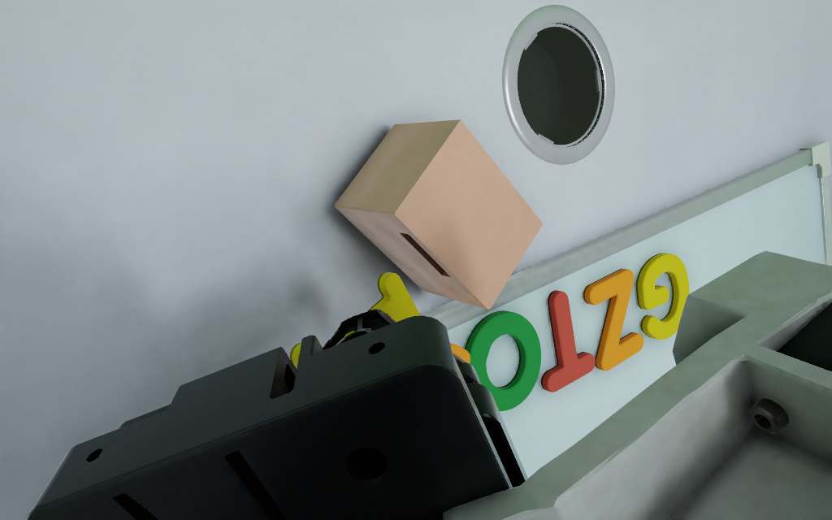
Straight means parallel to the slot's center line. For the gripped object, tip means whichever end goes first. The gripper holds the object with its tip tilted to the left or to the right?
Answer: The tip is tilted to the right.
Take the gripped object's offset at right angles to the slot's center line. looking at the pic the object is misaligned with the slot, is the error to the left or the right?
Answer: to the right
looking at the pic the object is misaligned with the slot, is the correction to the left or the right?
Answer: to the left
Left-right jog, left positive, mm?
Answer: 3 mm
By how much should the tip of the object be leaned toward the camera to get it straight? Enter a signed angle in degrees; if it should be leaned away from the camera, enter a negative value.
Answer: 18.3°
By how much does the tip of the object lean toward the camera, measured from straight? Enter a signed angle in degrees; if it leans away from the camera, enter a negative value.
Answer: -18.3°
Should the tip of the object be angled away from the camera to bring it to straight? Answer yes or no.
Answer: no
